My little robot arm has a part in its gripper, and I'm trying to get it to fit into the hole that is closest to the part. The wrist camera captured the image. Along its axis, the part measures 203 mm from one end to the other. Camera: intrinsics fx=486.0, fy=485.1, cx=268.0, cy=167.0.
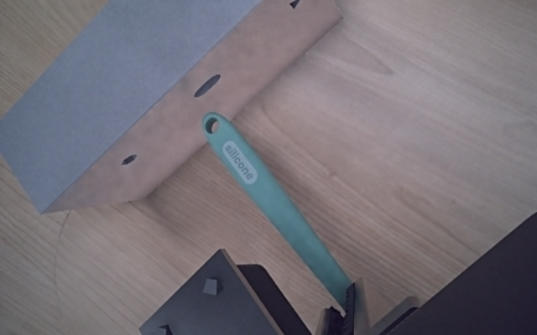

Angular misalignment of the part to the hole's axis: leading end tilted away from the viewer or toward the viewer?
away
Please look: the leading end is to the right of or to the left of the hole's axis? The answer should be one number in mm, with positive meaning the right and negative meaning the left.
-8.7
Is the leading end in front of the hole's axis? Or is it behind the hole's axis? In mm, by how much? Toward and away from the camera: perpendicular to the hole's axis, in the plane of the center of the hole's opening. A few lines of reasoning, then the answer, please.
Leading end at [206, 115], hole at [207, 86]
Gap along the axis ≈ 9.5 mm
Pushed straight in, it lands at [194, 100]
Its miss has a component of 3.9 px away from the viewer
Scale that way ≈ 0.81 px/mm
Offset = 3.9 / 0.81 = 4.8 mm
Answer: behind, 4.8 mm
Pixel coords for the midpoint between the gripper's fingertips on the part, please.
[362, 317]
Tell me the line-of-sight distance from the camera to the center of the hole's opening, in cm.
23.1 cm
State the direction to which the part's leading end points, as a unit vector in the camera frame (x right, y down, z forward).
[-0.57, -0.70, 0.43]
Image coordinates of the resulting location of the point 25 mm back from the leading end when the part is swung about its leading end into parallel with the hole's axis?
[237, 156]
